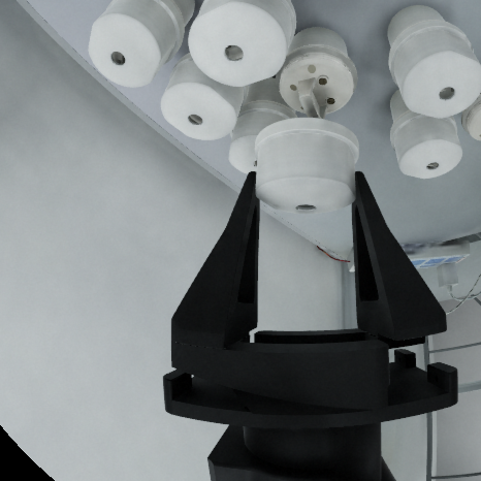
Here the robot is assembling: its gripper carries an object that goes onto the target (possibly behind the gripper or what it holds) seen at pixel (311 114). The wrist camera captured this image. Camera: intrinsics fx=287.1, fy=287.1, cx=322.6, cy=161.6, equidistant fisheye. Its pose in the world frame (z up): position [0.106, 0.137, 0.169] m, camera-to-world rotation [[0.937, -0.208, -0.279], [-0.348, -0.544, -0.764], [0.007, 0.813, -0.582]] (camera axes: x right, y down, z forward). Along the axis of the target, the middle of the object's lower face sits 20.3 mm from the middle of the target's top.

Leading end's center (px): (306, 147)
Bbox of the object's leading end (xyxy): [255, 116, 358, 169]
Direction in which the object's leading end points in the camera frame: [-0.01, -0.89, 0.45]
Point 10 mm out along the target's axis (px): (311, 128)
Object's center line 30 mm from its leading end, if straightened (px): (305, 201)
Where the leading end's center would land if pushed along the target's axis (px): (308, 117)

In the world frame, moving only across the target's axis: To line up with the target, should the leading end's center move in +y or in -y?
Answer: +y

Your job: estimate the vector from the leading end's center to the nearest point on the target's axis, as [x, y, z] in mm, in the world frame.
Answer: [2.8, 1.2, 0.0]

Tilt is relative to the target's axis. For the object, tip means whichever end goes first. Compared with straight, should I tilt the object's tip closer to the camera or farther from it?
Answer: Farther from the camera.

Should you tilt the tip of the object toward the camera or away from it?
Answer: away

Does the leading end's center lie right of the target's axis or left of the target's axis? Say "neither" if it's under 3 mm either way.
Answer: neither

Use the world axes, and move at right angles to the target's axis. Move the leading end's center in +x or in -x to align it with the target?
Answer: +x

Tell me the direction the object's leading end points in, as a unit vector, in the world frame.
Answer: [0.05, 0.14, -0.99]

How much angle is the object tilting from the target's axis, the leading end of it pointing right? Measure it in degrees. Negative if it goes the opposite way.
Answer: -0.6

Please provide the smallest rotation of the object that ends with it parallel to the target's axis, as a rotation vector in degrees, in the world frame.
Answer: [-8, 3, 0]
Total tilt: 8.7 degrees
